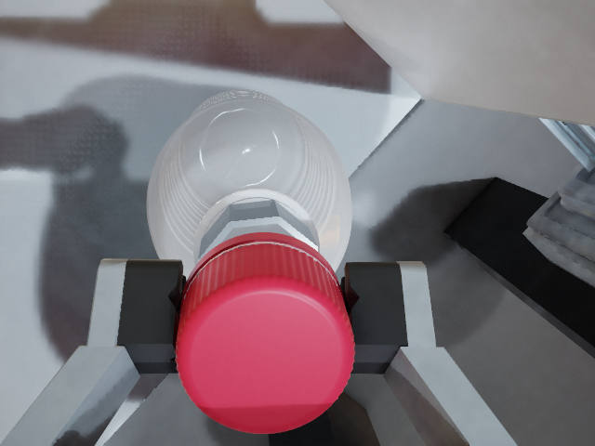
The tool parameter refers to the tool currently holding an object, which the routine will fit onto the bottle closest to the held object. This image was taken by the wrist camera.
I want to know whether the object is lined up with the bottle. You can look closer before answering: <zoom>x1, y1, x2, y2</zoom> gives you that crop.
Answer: <zoom>120, 130, 380, 390</zoom>
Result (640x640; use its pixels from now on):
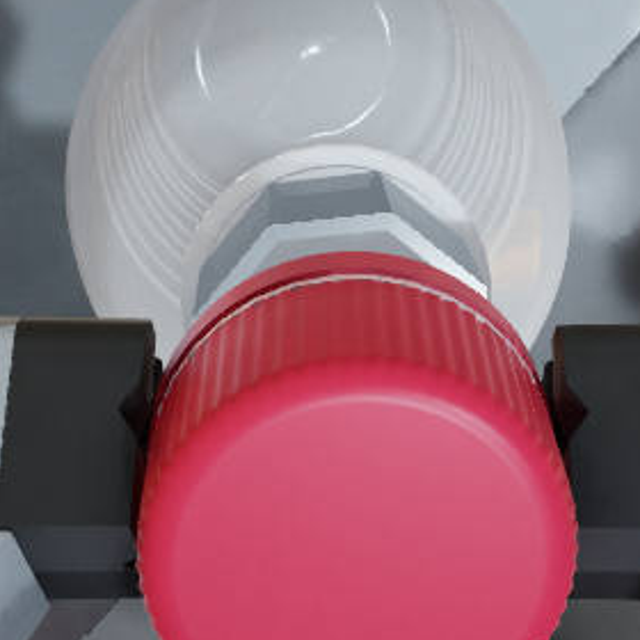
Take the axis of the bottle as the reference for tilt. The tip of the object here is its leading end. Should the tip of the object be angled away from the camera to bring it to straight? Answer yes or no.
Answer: yes
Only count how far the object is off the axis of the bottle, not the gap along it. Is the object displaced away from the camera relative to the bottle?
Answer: Yes
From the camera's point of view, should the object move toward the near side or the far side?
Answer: Toward the near side.
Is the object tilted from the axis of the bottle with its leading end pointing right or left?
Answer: right
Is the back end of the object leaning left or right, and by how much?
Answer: Left, 2°
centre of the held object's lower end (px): (351,435)
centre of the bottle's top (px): (346,360)
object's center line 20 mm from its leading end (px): (359,560)
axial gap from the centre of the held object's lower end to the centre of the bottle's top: 6.1 mm
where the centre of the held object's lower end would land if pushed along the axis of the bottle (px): (347,410)
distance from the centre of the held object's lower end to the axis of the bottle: 4.3 mm
